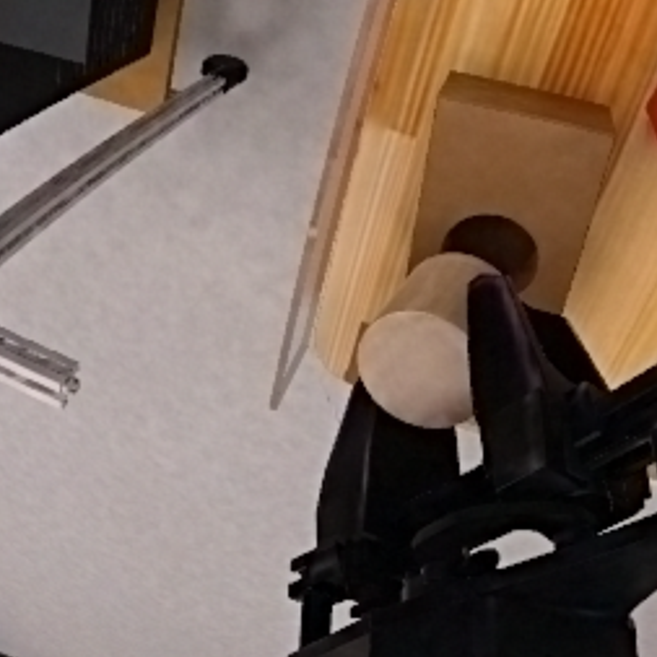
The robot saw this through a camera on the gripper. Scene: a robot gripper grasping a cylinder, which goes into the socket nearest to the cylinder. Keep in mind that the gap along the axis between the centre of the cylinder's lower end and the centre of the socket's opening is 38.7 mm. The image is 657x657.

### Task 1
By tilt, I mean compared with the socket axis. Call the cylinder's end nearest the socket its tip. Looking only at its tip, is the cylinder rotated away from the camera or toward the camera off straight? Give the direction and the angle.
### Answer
Away from the camera, 4°

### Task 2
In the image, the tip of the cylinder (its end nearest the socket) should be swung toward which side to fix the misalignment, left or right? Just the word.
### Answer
left

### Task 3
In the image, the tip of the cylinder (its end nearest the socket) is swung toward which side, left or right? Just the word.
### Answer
right

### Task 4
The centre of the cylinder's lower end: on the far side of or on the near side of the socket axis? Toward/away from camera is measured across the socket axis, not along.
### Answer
Near side

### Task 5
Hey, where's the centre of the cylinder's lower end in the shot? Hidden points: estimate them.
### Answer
(460, 306)

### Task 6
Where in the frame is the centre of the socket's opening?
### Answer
(489, 259)

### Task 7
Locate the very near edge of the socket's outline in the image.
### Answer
(498, 215)

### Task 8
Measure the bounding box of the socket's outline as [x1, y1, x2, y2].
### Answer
[439, 214, 538, 301]

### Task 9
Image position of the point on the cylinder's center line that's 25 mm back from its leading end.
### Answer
(427, 360)

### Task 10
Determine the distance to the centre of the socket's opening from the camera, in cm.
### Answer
20.5 cm

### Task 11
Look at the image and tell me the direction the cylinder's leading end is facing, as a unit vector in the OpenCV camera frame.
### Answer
[0.30, -0.40, 0.86]

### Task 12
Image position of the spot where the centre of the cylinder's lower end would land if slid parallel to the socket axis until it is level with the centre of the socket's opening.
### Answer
(476, 232)
